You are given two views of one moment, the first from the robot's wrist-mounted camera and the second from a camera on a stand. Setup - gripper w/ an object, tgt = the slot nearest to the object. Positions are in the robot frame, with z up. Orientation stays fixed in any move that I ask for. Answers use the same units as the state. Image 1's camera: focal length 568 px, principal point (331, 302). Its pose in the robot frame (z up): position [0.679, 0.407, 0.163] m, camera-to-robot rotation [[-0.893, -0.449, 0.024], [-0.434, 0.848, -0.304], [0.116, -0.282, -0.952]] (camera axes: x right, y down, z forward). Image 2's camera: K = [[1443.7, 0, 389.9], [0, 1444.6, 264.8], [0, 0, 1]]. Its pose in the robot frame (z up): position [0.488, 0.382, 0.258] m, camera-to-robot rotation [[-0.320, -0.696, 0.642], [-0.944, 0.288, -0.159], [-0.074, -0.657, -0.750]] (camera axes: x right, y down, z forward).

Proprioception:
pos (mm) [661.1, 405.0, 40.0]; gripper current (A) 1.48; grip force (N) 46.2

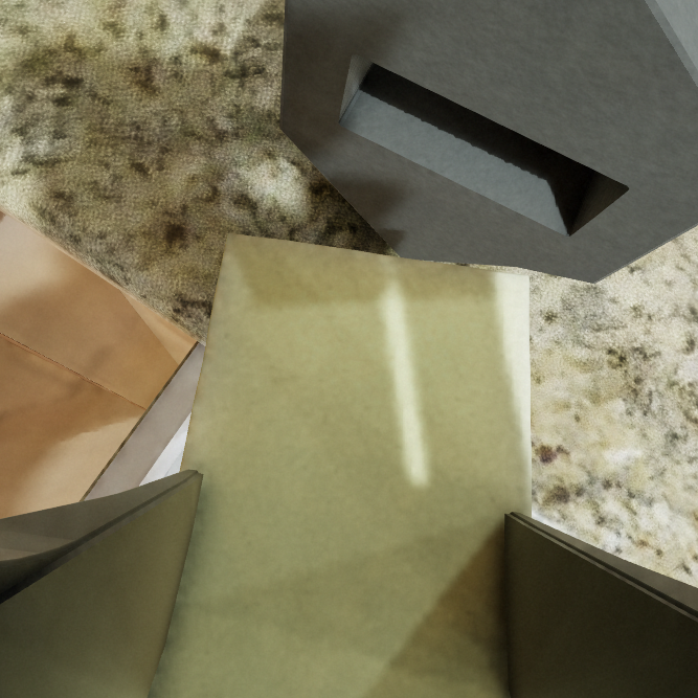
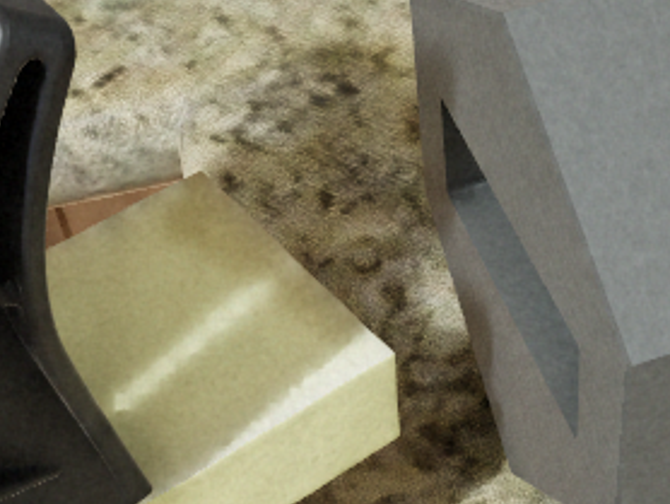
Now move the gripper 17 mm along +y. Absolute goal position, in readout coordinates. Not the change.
[661.1, 422.0, 40.0]
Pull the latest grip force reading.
46.2 N
